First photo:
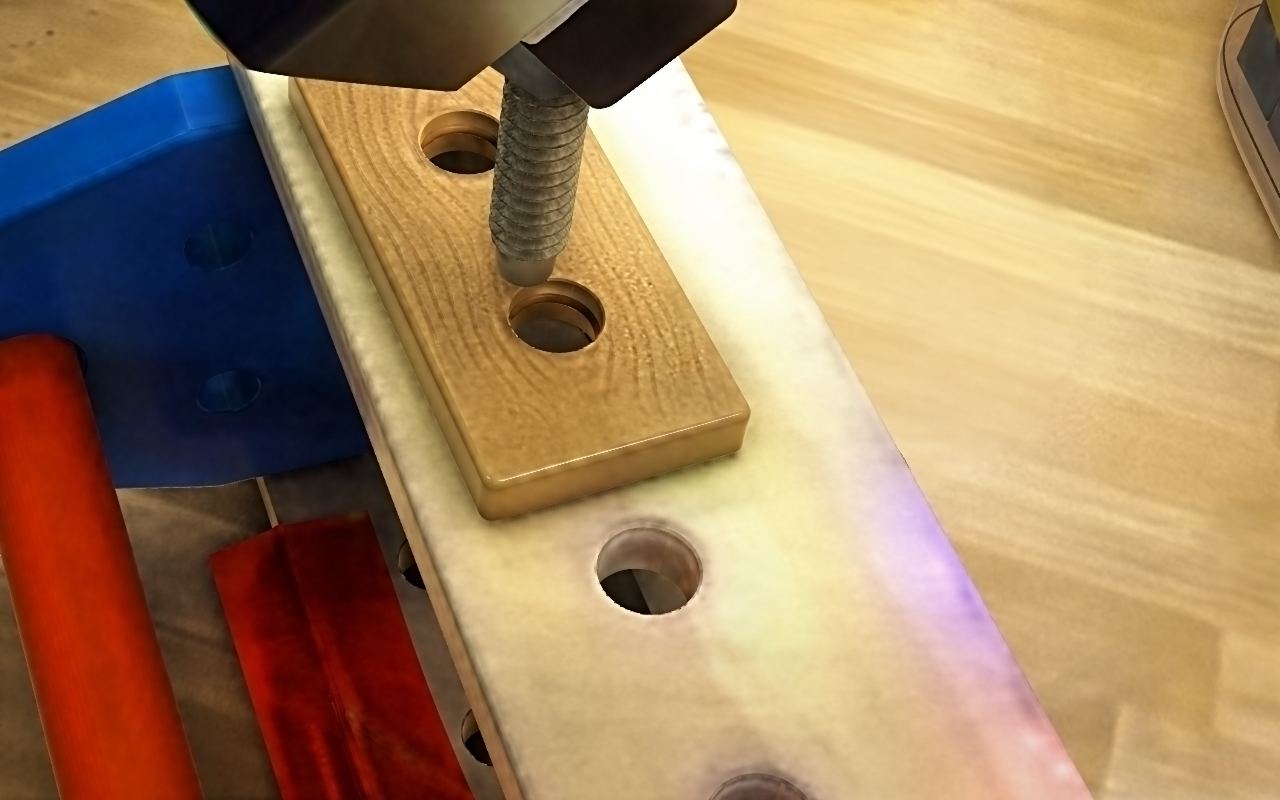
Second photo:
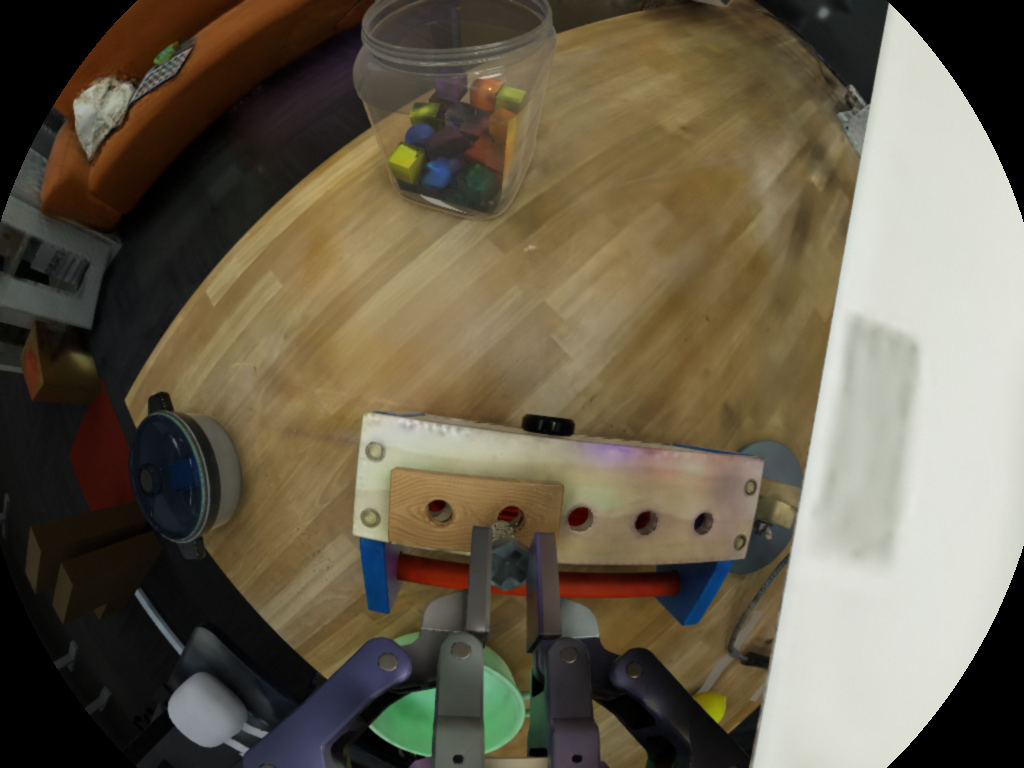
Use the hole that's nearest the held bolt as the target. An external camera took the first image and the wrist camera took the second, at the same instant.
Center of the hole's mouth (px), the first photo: (556, 314)
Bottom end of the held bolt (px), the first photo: (524, 266)
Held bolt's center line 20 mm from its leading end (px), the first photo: (537, 167)
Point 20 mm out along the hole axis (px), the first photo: (568, 218)
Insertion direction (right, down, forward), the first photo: [-0.12, 0.62, 0.78]
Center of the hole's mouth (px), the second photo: (511, 519)
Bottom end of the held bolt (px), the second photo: (500, 527)
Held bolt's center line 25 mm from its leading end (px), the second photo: (503, 544)
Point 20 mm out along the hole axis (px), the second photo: (514, 531)
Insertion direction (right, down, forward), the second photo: [-0.07, 0.07, 1.00]
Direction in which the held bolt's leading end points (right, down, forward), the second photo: [-0.08, 0.08, 0.99]
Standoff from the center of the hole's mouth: 0.5 cm
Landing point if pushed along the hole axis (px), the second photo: (500, 524)
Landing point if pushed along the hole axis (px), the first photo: (521, 292)
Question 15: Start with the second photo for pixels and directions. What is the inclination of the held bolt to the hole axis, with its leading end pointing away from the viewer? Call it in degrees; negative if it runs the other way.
1
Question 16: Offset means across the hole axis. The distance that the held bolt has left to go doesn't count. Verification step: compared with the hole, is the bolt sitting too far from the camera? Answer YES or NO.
YES
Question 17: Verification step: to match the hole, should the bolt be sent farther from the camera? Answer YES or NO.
NO
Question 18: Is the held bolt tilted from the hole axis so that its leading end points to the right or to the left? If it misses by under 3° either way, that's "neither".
neither
